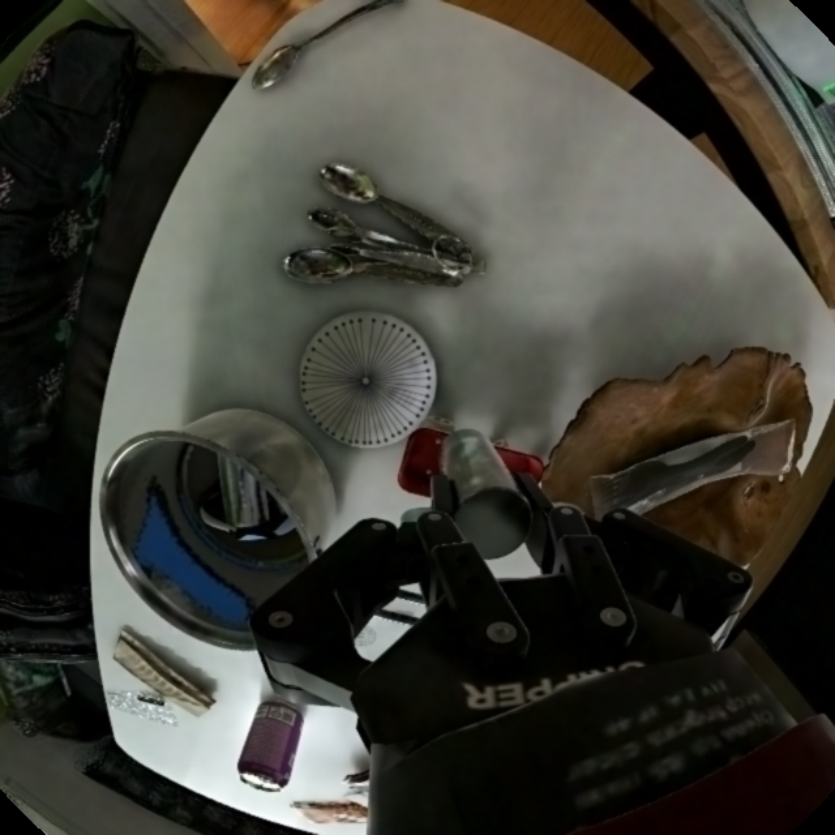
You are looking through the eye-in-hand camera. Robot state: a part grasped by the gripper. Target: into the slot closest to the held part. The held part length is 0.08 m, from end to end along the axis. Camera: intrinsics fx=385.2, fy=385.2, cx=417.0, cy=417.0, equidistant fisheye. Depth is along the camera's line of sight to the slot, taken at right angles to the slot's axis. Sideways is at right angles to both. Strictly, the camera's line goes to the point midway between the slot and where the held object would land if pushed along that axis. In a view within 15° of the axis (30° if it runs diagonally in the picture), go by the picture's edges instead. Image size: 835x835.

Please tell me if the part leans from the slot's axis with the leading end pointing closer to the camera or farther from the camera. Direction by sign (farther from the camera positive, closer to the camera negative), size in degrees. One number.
0

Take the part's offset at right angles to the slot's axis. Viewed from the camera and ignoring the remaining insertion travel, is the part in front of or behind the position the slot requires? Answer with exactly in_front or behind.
in_front

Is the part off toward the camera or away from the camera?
toward the camera

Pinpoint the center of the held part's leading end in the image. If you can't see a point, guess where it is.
[465, 455]

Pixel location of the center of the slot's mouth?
[472, 475]

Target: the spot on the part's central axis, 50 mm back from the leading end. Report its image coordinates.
[479, 492]

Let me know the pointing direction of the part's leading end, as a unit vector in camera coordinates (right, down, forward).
[-0.01, -0.24, 0.97]

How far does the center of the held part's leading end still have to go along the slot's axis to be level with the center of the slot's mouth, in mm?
37 mm

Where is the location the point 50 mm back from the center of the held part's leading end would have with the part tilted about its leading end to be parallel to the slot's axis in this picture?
[478, 493]

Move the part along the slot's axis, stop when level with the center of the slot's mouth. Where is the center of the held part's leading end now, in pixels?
[459, 436]

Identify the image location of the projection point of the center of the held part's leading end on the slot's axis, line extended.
[480, 499]

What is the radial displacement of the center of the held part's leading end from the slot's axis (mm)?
30 mm
